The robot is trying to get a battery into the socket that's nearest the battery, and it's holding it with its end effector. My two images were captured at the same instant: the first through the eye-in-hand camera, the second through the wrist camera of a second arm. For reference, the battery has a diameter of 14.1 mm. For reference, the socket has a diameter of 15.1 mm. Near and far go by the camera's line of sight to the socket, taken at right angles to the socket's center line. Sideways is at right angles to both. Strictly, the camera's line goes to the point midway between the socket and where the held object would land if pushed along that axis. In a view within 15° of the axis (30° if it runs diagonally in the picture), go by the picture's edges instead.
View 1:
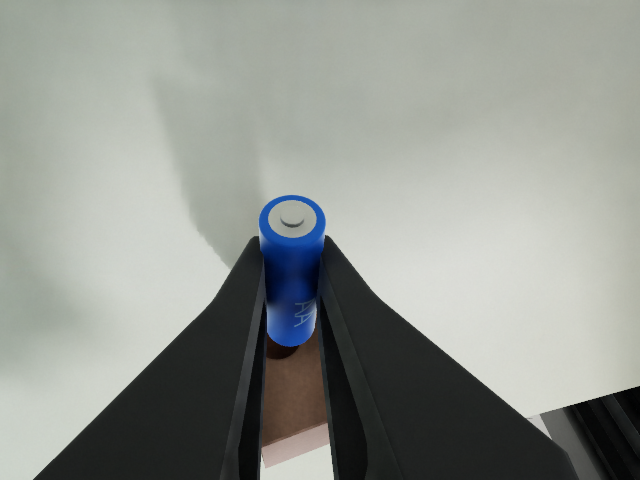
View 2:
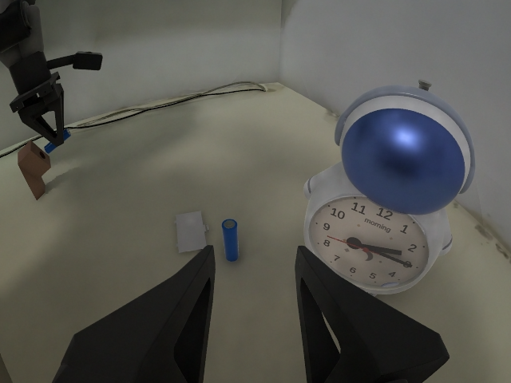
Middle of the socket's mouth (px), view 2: [42, 155]
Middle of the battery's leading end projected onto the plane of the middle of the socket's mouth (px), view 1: [290, 342]
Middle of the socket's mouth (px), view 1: [277, 336]
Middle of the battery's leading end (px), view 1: [290, 325]
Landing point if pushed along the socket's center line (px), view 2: [41, 155]
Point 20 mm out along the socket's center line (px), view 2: [50, 147]
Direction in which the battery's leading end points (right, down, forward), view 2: [-0.80, 0.55, -0.22]
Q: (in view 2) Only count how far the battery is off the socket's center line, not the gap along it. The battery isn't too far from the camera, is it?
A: No, it isn't.
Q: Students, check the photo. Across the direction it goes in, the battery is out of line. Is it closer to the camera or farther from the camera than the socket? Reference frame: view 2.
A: Closer
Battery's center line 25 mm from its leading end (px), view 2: [57, 141]
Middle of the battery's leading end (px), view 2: [46, 150]
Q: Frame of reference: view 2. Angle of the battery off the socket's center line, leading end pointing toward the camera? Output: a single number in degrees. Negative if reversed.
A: 0
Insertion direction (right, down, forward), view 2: [-0.79, 0.58, -0.19]
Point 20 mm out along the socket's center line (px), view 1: [276, 307]
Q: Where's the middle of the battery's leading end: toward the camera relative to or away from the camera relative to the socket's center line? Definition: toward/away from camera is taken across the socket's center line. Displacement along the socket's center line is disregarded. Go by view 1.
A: Toward
